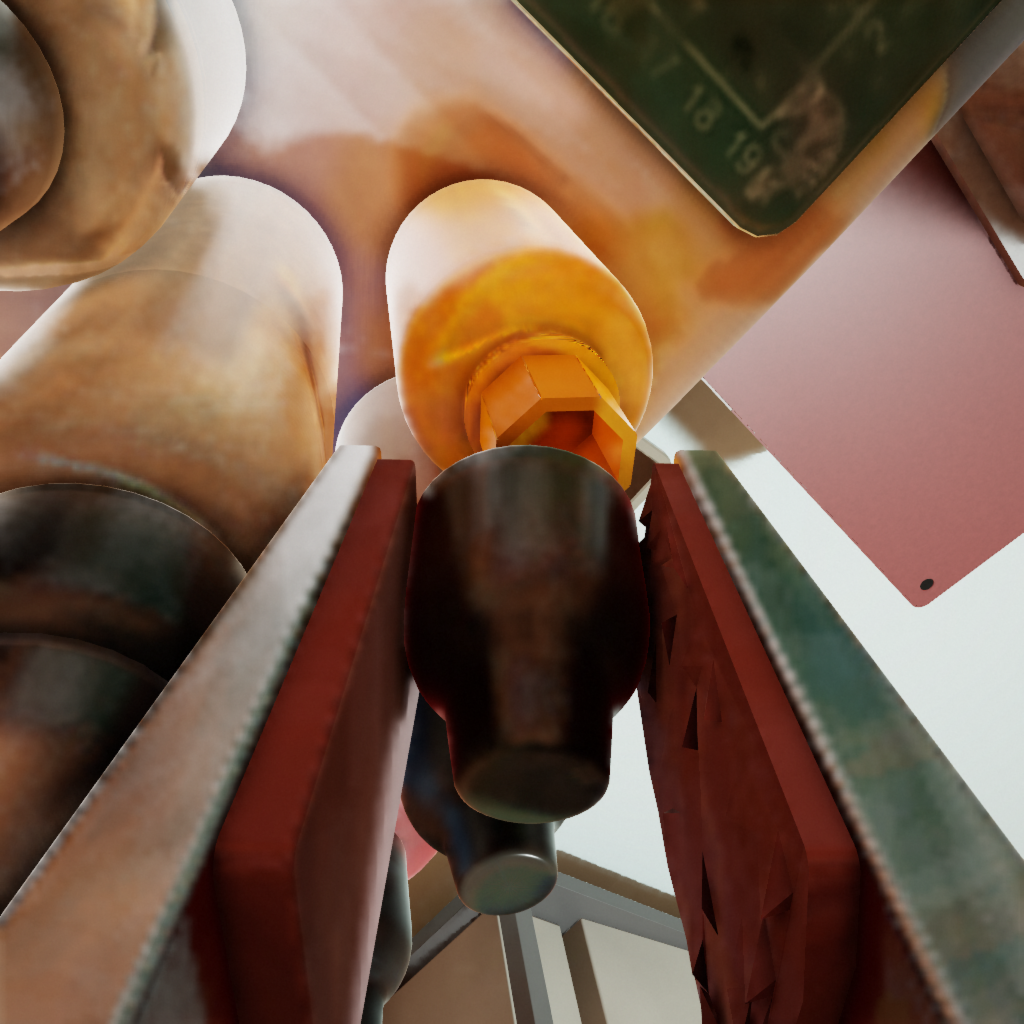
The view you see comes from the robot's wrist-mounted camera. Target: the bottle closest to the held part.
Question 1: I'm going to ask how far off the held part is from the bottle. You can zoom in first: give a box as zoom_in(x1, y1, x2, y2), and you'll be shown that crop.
zoom_in(160, 260, 720, 820)
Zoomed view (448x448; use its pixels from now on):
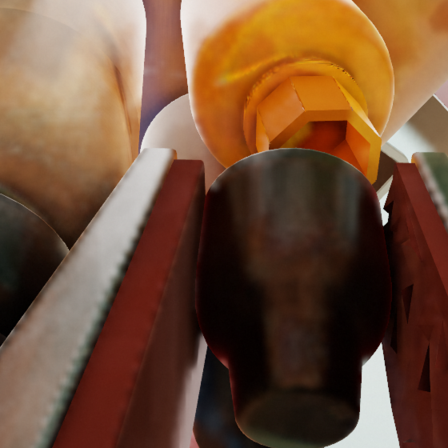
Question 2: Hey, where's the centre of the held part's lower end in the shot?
[291, 216]
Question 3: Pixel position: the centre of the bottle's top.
[324, 162]
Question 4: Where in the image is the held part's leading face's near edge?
[260, 149]
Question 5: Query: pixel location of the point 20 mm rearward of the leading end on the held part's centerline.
[293, 372]
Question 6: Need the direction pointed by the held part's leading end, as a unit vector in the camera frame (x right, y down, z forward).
[0.00, -0.67, 0.75]
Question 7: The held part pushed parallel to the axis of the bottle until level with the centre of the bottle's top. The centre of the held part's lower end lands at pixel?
[275, 167]
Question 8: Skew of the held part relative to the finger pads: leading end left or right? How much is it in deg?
Left, 1°
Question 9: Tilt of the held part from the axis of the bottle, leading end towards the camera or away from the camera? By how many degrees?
Towards, 7°
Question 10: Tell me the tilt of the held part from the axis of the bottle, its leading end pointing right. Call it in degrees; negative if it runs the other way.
12
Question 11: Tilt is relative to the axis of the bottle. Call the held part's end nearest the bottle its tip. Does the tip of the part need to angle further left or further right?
Further left
